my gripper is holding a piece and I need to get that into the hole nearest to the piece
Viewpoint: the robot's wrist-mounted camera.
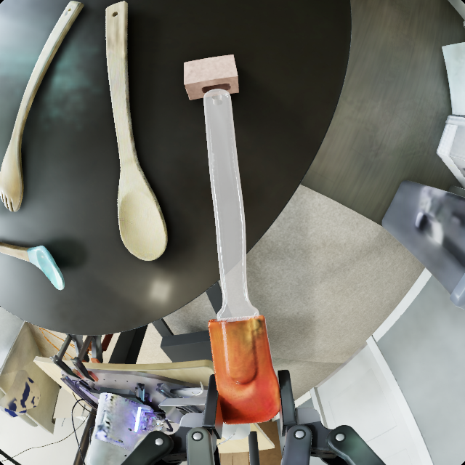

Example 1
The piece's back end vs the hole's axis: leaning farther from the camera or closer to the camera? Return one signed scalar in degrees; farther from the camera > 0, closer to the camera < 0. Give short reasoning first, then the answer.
Leading end at [216, 90]
50 mm back along its center line: [221, 134]
If it were straight, that would be at [222, 139]
The difference has a component of 5.2 px closer to the camera
At about 0.71 px/mm, that's 5.2 / 0.71 = 7.3 mm
Its back end leans asin(7.3 / 50) = 8° that way, so its leading end points farther from the camera
So: -8
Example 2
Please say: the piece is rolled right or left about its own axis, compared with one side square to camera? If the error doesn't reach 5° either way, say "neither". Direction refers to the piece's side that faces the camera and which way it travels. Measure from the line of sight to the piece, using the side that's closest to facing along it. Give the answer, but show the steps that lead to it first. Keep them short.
Across its leading end, its midline runs from [209, 91] to [223, 90]
Square to the camera, that would run from [209, 91] to [223, 90]
So it's rolled about 0°
So: neither
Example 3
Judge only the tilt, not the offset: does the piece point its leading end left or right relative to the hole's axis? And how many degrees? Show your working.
Leading end at [216, 90]
50 mm back along its center line: [221, 134]
If it were straight, that would be at [222, 139]
The difference has a component of 0.5 px left
At about 1.41 px/mm, that's 0.5 / 1.41 = 0.4 mm
Its back end leans asin(0.4 / 50) = 0° that way
So: 0°
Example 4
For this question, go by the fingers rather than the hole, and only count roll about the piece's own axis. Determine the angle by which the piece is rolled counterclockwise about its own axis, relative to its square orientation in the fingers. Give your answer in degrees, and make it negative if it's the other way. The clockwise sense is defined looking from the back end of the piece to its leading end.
-5
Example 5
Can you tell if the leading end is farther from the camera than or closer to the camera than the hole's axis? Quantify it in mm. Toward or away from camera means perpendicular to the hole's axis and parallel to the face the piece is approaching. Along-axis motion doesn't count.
0.0 mm
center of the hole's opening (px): [216, 88]
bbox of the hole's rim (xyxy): [201, 83, 230, 93]
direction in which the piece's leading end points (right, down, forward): [-0.11, -0.96, 0.26]
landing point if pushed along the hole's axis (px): [216, 88]
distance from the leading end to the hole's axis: 0.2 mm
